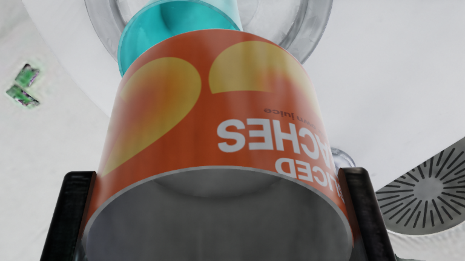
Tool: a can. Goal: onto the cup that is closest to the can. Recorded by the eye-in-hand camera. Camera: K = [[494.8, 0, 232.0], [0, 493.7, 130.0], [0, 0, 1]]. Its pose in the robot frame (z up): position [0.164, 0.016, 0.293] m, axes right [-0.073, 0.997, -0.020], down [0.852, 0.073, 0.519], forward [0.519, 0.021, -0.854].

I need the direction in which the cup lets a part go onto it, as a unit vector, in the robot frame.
[0.00, 0.00, -1.00]
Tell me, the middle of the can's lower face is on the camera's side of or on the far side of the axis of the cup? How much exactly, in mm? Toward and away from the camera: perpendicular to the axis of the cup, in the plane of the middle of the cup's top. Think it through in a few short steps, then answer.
Leading end at [216, 114], cup at [183, 64]
Gap along the axis ≈ 26.6 mm
Pushed straight on, it lands at [220, 79]
Its miss has a component of 9.1 px away from the camera
Scale that way ≈ 2.47 px/mm
Offset = 9.1 / 2.47 = 3.7 mm
=> Far side, 3.7 mm
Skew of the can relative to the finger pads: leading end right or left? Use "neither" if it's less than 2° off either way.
neither
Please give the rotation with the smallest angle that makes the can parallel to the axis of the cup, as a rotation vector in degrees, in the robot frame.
[4, -10, 0]
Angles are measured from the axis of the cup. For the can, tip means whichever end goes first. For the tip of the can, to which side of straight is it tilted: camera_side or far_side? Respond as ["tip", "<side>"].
["tip", "camera_side"]
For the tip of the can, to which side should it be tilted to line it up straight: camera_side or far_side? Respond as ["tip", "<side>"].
["tip", "far_side"]
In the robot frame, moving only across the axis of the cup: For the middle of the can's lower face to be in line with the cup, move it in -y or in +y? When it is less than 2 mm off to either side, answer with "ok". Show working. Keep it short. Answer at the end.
Move right ≈ -14.1 mm, along [0.11, 0.99, 0.00]
Move away from the camera ≈ -3.7 mm, along [0.99, -0.11, 0.00]
y: -14.1 × 0.99 + -3.7 × -0.11 = -13.6 mm
=> -y
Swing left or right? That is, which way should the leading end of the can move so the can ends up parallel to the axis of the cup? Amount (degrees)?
Right, 5°
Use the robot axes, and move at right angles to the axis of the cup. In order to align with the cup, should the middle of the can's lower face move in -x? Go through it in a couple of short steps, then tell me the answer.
Move right ≈ -14.1 mm, along [0.11, 0.99, 0.00]
Move away from the camera ≈ -3.7 mm, along [0.99, -0.11, 0.00]
x: -14.1 × 0.11 + -3.7 × 0.99 = -5.2 mm
=> Yes
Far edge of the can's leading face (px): [201, 181]
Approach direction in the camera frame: [0.02, -0.52, 0.85]
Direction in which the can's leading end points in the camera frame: [-0.03, -0.66, 0.75]
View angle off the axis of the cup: 25°
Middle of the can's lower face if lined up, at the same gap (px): [175, 97]
